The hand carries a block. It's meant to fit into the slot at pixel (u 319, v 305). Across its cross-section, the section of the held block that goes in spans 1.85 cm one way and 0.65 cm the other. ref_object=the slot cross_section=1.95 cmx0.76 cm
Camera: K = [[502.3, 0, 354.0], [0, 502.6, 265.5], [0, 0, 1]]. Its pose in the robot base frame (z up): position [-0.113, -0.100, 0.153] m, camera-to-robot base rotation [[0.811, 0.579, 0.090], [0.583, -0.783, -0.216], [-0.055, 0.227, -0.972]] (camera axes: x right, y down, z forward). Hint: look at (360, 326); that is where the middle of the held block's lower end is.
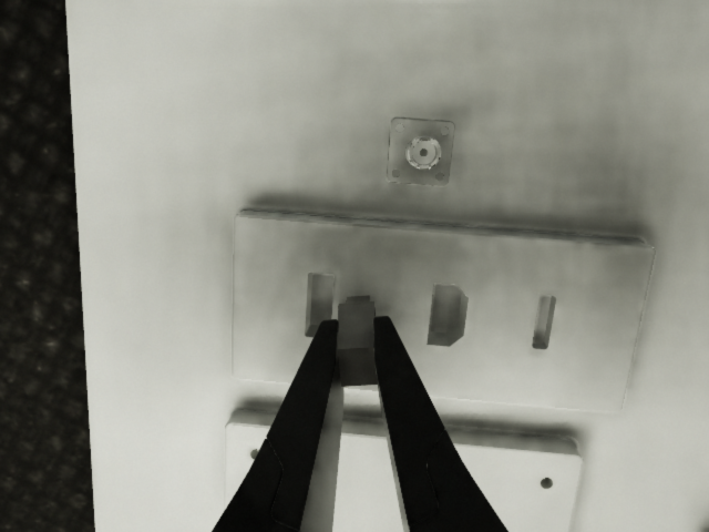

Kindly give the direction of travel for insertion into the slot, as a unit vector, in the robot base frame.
[0.00, 0.00, -1.00]
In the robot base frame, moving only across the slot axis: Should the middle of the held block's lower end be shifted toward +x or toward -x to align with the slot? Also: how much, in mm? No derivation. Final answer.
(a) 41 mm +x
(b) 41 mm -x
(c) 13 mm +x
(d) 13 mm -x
d
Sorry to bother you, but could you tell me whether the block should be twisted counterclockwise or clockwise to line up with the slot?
Clockwise
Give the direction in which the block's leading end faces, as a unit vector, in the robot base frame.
[-0.03, 0.02, -1.00]
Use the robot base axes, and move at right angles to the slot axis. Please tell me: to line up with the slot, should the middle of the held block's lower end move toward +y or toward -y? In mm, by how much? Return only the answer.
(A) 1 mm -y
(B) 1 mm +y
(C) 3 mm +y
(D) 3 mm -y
D
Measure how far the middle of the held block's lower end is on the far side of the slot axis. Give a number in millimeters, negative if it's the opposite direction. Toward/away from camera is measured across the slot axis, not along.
2
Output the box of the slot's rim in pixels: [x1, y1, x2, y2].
[304, 272, 334, 338]
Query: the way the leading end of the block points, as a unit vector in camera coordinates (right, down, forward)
[0.04, -0.26, 0.97]
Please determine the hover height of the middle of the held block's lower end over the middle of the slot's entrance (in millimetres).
2
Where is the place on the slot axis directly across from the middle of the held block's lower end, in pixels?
(318, 308)
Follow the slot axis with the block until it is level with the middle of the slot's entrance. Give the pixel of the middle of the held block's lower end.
(361, 324)
